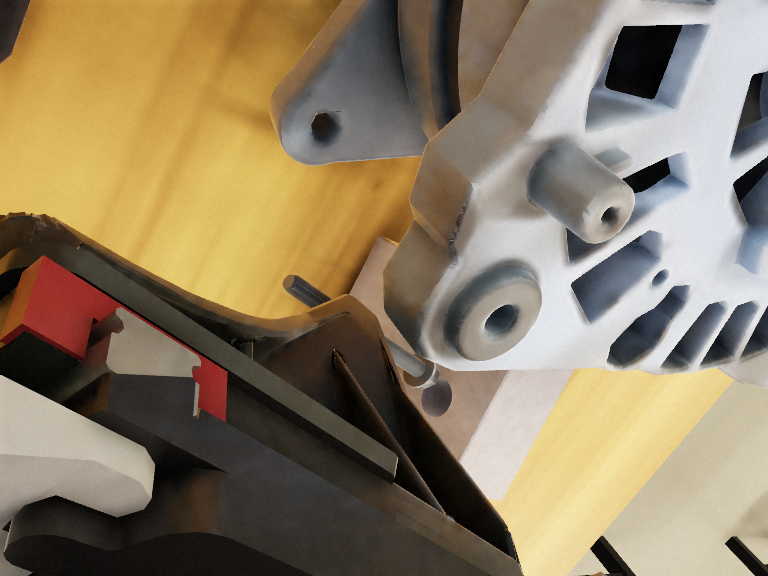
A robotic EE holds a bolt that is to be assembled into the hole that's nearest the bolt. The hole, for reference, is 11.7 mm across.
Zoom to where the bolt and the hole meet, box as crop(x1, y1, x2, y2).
crop(360, 310, 520, 470)
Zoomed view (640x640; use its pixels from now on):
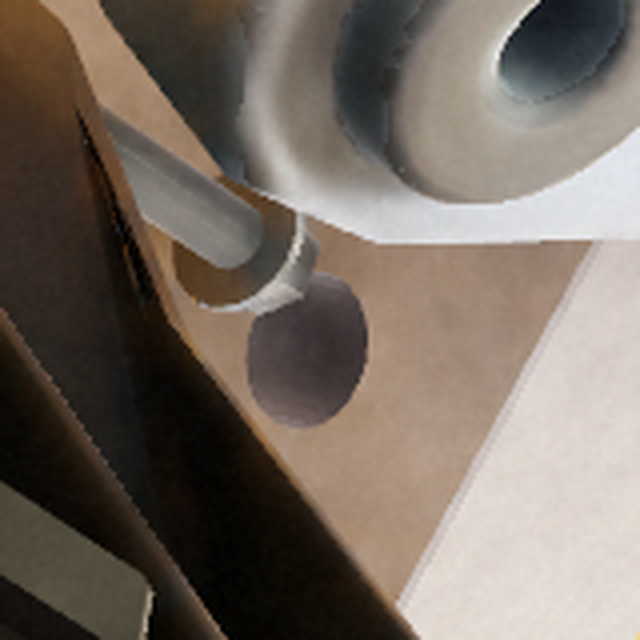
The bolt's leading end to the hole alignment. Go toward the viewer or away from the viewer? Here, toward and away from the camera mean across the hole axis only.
away
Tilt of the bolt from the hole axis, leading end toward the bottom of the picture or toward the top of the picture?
down
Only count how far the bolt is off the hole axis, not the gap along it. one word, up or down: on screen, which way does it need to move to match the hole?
down
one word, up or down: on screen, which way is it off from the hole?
up
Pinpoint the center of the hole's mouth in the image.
x=305, y=349
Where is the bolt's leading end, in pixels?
x=280, y=267
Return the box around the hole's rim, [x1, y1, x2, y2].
[245, 270, 368, 429]
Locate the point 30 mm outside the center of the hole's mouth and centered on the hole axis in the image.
x=15, y=277
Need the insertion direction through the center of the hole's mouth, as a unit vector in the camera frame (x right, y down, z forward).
[0.69, 0.26, 0.67]
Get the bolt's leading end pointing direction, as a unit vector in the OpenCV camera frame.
[0.58, 0.44, 0.68]
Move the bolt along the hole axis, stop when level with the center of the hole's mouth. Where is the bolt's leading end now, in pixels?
x=364, y=290
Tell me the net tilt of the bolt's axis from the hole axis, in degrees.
12
